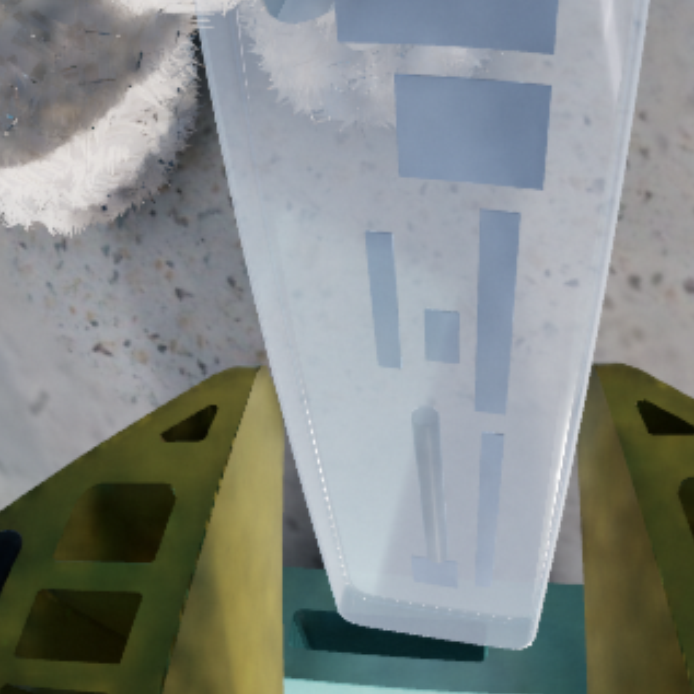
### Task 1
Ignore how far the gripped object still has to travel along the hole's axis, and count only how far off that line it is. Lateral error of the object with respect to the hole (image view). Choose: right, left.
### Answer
Right
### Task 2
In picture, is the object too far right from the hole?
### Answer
Yes
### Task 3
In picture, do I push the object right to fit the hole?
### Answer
No
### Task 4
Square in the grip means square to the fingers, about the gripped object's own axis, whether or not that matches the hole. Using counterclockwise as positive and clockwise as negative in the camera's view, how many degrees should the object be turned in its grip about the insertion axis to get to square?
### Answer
+11°
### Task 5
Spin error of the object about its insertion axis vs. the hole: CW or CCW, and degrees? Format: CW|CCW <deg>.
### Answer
CW 6
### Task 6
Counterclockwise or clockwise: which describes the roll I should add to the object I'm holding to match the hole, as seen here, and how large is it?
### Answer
Counterclockwise, 6°.
